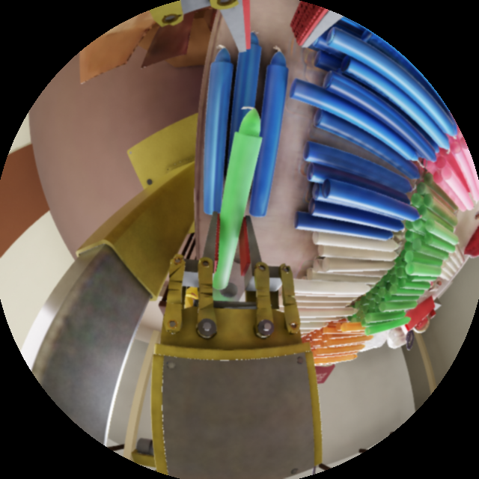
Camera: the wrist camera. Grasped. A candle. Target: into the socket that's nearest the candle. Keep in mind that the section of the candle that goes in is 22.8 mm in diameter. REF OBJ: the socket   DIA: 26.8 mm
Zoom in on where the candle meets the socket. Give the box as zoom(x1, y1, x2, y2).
zoom(160, 230, 260, 330)
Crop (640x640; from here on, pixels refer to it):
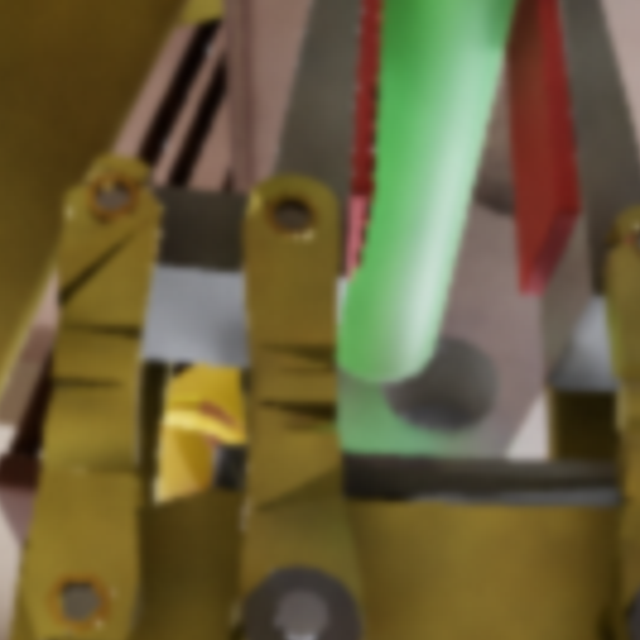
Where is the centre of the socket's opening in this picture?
(440, 382)
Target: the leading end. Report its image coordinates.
(379, 341)
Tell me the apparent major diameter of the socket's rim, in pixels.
121 px
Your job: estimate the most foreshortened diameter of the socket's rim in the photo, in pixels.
95 px
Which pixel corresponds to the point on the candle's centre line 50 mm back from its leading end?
(410, 168)
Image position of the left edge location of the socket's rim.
(379, 378)
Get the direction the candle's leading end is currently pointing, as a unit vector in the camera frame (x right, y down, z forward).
[-0.19, 0.80, 0.57]
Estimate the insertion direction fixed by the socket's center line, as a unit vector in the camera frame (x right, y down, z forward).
[-0.10, 0.79, 0.60]
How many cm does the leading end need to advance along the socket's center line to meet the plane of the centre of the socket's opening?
1.61 cm
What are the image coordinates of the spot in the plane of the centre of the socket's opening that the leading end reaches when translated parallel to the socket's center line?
(378, 384)
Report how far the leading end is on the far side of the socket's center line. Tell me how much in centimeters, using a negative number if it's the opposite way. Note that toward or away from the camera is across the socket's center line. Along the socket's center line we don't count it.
-0.17
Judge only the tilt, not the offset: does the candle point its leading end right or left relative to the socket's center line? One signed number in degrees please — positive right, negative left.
-5
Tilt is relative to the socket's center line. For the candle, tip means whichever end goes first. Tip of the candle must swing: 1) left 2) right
2
